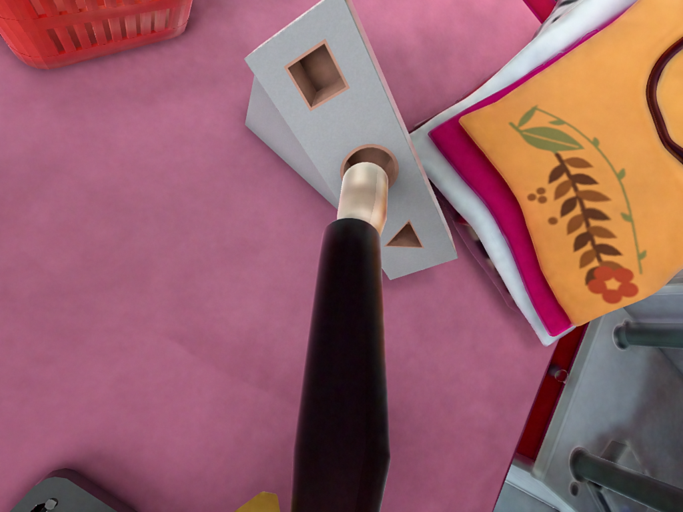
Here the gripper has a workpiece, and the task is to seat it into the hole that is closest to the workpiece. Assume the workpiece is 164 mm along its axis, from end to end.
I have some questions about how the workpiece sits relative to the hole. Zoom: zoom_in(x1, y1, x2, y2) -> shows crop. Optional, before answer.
zoom_in(260, 40, 490, 270)
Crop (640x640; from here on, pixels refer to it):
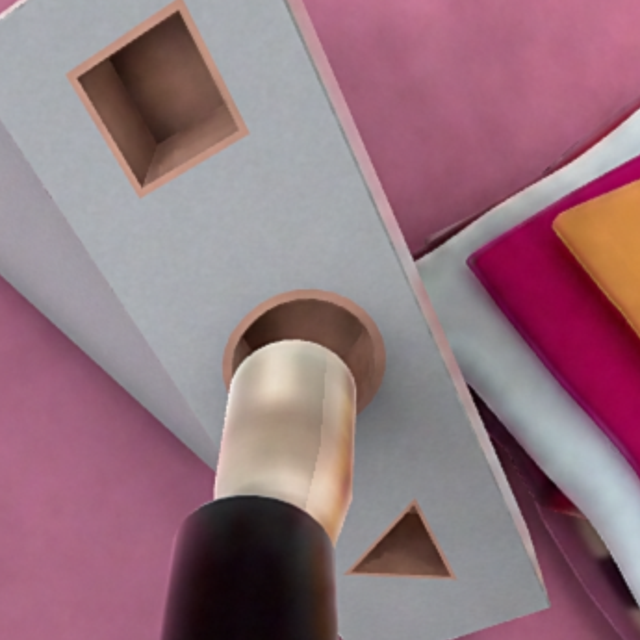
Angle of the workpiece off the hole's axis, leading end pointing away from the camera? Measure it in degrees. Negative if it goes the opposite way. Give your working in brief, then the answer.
Leading end at (291, 392)
50 mm back along its center line: (288, 576)
If it were straight, that would be at (291, 569)
The difference has a component of 7.8 px further from the camera
At about 5.17 px/mm, that's 7.8 / 5.17 = 1.5 mm
Its back end leans asin(1.5 / 50) = 2° that way, so its leading end points nearer to the camera
So: -2
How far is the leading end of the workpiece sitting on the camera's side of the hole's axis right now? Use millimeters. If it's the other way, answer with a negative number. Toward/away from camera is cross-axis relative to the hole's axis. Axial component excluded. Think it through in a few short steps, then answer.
Leading end at (291, 392), hole at (303, 366)
Gap along the axis ≈ 15.7 mm
Pushed straight in, it lands at (292, 352)
Its miss has a component of 14.6 px nearer to the camera
Scale that way ≈ 4.58 px/mm
Offset = 14.6 / 4.58 = 3.2 mm
So: 3.2
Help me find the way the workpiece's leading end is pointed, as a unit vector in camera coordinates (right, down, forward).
[0.06, -0.70, 0.71]
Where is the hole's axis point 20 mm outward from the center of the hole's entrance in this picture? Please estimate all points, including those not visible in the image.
(303, 419)
